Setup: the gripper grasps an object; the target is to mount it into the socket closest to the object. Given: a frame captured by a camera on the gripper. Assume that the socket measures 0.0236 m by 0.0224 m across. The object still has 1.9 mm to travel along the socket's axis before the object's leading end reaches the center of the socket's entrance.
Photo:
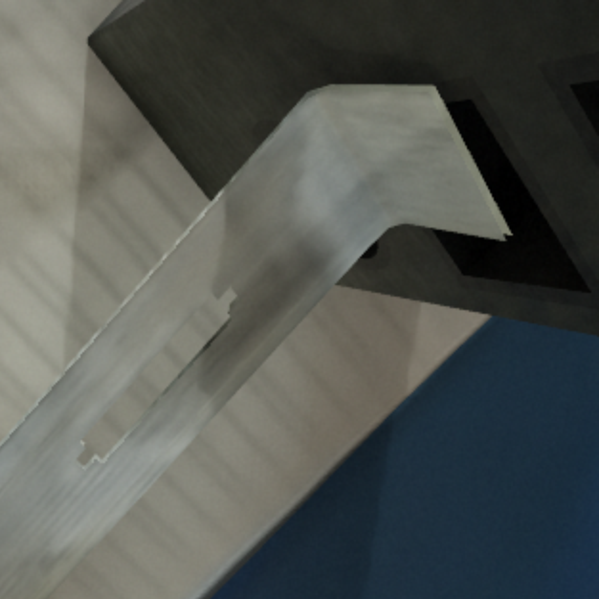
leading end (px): [411, 158]
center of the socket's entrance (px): [466, 199]
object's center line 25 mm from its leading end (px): [242, 344]
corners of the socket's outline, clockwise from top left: [354, 116], [471, 99], [592, 293], [463, 275]
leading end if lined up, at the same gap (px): [452, 213]
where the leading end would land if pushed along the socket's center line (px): [425, 144]
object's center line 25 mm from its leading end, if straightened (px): [227, 334]

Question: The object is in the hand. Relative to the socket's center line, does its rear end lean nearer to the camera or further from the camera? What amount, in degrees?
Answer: 3.4° nearer

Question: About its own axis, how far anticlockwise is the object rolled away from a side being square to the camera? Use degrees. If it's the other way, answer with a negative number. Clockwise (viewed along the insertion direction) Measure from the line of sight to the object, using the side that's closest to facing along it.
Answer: -34.2

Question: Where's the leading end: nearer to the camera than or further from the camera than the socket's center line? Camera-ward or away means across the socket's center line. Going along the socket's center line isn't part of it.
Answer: nearer

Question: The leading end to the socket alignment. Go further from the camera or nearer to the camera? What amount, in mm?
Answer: 2.0 mm further

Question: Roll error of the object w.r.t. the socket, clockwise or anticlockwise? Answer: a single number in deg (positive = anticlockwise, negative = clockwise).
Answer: -12.5

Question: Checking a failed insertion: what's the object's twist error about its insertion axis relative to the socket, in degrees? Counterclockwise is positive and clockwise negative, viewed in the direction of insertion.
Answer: -12.5°

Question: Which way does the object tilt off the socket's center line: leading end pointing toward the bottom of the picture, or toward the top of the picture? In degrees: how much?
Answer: 4.4° up
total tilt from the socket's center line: 5.6°
